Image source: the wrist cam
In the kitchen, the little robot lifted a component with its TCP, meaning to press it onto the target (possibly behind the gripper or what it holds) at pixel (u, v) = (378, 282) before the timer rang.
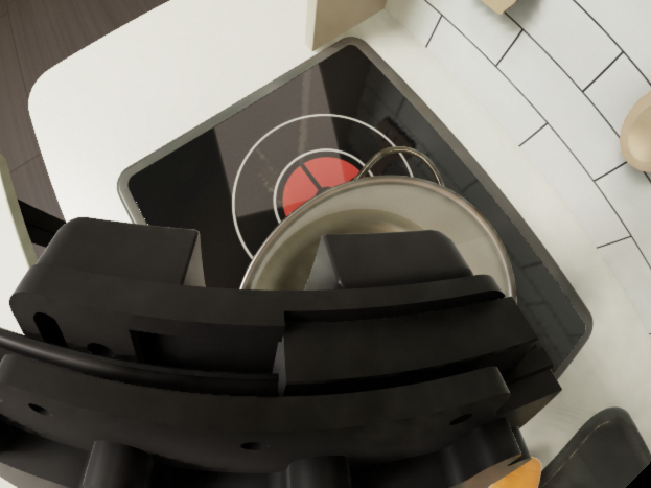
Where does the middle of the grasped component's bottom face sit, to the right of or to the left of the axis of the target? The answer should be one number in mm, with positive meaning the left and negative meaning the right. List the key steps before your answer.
Leading end at (355, 313), target at (378, 282)
Gap along the axis ≈ 9.8 mm
Pushed straight on, it lands at (352, 312)
Its miss has a component of 27.9 px to the left
Scale that way ≈ 1.82 px/mm
Offset = 27.9 / 1.82 = 15.3 mm
Final answer: 15.3
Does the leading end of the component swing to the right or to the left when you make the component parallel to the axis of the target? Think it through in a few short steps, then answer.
Leading end at (355, 313)
10 mm back along its center line: (361, 315)
If it were straight, that would be at (359, 314)
The difference has a component of 1.7 px to the right
At about 2.04 px/mm, that's 1.7 / 2.04 = 0.8 mm
Its tail end leans asin(0.8 / 10) = 5° that way, so its leading end points to the left
Final answer: Right
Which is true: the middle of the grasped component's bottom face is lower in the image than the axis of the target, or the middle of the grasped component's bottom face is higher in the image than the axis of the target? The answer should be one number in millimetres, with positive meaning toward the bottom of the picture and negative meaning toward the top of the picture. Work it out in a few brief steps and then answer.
Leading end at (355, 313), target at (378, 282)
Gap along the axis ≈ 9.8 mm
Pushed straight on, it lands at (352, 312)
Its miss has a component of 27.6 px toward the bottom of the picture
Scale that way ≈ 1.79 px/mm
Offset = 27.6 / 1.79 = 15.4 mm
Final answer: 15.4
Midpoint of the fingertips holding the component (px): (243, 298)
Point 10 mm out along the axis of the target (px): (383, 281)
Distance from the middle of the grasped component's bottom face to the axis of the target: 21.7 mm
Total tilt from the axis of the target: 6°
